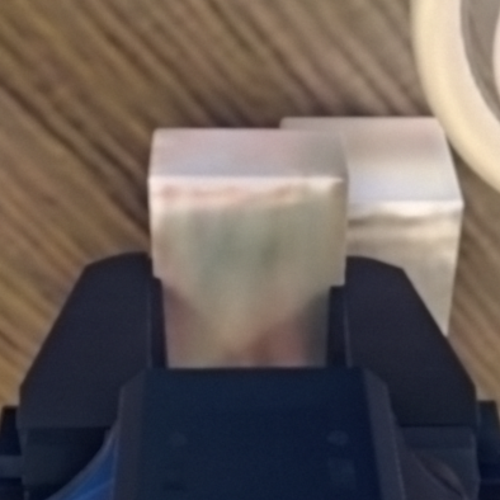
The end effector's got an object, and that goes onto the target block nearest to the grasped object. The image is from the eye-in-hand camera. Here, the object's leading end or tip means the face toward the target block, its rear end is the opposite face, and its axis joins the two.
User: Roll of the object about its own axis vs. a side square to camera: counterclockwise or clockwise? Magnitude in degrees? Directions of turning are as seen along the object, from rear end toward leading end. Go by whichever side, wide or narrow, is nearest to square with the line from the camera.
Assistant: Clockwise, 1°
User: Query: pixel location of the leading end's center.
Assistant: (248, 288)
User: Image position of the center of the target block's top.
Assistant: (369, 276)
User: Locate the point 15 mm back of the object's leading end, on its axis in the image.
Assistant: (248, 343)
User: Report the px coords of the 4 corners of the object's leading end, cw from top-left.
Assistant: (153, 127), (344, 128), (327, 423), (167, 423)
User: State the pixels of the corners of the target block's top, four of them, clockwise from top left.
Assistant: (284, 201), (464, 201), (447, 344), (281, 345)
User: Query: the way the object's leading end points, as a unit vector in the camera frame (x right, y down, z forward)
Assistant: [-0.03, -0.63, 0.78]
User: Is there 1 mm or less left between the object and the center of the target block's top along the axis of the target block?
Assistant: Yes
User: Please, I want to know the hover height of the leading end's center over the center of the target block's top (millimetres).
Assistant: 0 mm
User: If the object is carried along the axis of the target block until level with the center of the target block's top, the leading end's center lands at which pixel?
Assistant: (248, 287)
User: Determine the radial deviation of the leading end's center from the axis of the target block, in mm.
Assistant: 20 mm
